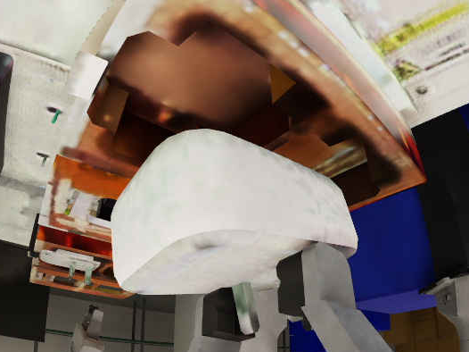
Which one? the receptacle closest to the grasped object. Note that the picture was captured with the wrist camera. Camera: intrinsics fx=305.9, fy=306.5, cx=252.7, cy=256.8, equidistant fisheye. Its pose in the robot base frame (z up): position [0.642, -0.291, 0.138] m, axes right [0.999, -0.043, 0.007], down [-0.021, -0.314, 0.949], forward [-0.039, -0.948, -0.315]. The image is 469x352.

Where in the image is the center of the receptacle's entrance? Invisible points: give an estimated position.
[186, 116]
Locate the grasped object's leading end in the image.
[232, 193]
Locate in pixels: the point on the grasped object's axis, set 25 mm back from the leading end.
[246, 258]
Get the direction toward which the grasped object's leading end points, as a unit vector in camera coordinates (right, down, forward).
[-0.21, -0.94, 0.28]
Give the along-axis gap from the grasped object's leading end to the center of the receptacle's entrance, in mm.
45
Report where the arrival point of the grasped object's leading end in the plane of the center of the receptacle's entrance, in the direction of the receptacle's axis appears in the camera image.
[235, 107]
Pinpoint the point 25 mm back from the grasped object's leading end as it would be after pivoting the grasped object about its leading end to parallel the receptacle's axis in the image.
[230, 259]
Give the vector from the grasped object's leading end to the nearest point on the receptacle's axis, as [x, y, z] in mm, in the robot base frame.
[-22.5, -3.3, 0.0]
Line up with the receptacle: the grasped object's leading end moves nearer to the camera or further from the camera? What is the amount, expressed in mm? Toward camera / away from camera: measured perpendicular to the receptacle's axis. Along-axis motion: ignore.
8 mm further
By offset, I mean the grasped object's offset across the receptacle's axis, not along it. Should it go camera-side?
No.
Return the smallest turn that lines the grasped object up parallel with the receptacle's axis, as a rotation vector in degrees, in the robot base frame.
[-2, -12, 0]
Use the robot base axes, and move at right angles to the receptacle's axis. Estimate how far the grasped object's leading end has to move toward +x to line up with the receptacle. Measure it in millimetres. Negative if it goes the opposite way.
-22
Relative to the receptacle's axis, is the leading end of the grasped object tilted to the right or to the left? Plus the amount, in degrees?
12° left
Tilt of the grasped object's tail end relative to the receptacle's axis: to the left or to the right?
Right
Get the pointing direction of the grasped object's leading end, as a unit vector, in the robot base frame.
[-0.20, 0.04, -0.98]
